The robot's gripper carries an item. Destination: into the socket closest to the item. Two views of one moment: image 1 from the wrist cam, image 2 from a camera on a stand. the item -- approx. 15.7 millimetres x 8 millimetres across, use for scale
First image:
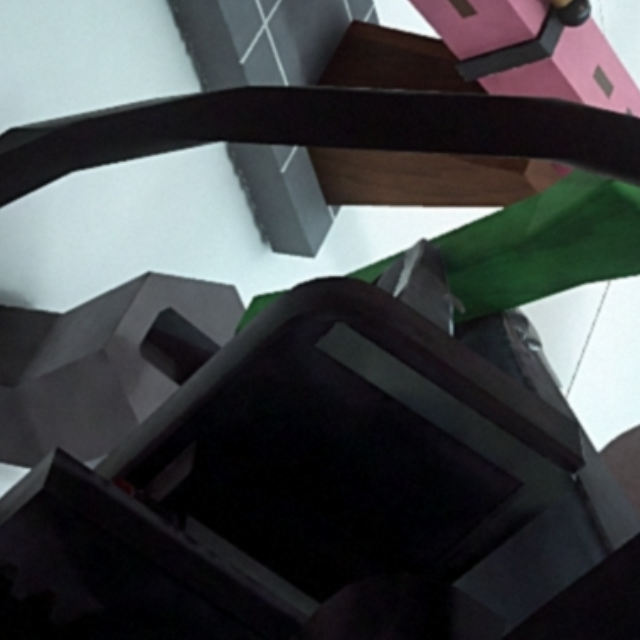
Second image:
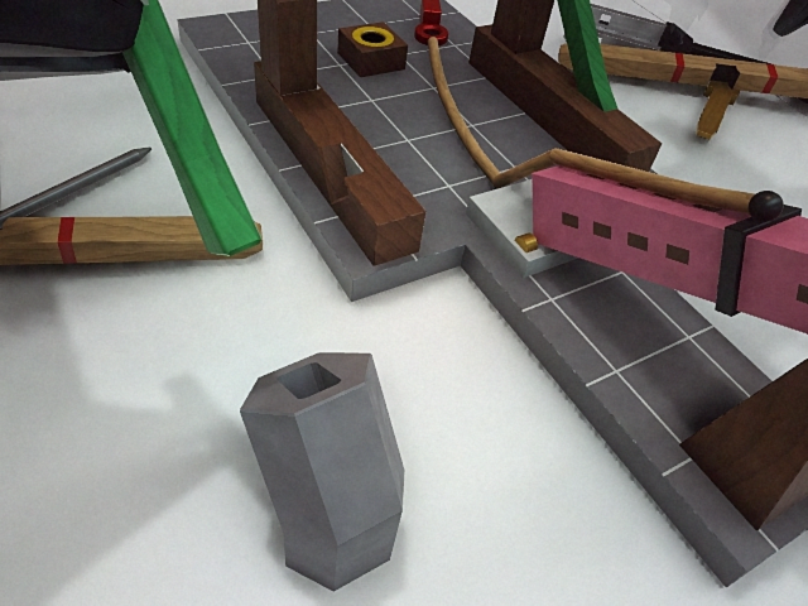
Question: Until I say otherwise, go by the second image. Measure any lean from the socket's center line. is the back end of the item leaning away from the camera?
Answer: yes
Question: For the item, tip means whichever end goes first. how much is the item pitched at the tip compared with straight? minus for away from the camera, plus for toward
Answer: +2°
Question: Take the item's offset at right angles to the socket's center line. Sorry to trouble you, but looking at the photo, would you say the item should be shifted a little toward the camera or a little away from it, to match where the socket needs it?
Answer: away
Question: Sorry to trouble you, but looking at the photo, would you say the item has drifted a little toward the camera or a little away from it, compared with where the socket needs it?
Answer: toward
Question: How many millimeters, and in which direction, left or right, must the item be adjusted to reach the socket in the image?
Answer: 5.8 mm, right
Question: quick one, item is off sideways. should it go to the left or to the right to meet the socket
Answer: to the right
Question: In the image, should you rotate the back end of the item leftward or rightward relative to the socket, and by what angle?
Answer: Rightward, 5°
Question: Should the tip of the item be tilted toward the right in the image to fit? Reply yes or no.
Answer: no
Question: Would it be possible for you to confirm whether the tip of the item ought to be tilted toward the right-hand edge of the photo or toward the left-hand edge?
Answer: It ought to be tilted toward the left-hand edge.
